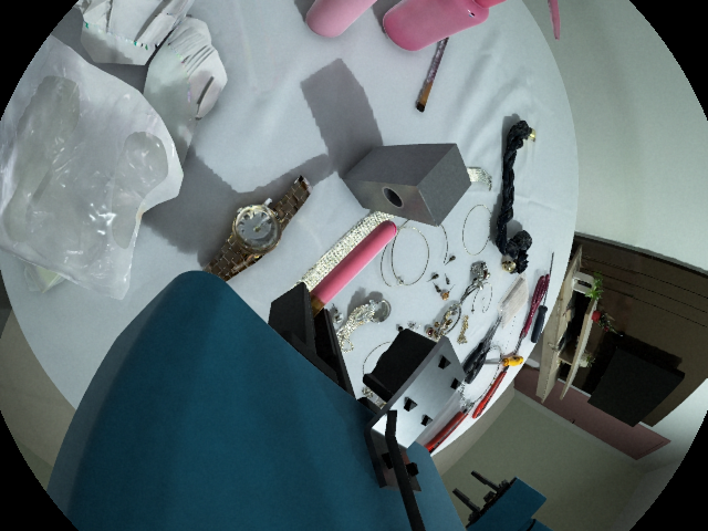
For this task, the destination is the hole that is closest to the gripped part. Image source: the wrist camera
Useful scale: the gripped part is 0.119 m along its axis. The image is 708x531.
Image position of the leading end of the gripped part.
[393, 223]

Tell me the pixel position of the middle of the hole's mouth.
[392, 197]

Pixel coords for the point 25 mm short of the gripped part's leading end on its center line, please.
[368, 248]

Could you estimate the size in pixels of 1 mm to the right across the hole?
1.6

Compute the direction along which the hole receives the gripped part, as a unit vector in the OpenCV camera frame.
[0.66, -0.73, 0.16]

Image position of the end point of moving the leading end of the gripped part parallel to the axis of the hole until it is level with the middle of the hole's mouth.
[400, 215]

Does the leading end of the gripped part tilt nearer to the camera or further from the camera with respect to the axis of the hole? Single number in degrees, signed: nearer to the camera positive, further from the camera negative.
-7

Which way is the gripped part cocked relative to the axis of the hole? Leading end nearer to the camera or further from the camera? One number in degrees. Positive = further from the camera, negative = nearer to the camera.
7

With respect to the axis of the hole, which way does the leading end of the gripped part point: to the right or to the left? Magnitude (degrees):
3° right

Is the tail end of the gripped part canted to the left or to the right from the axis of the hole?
Left

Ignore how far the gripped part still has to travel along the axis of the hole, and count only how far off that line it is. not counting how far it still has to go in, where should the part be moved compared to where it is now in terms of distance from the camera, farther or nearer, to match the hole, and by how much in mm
nearer, 13 mm

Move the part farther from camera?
No
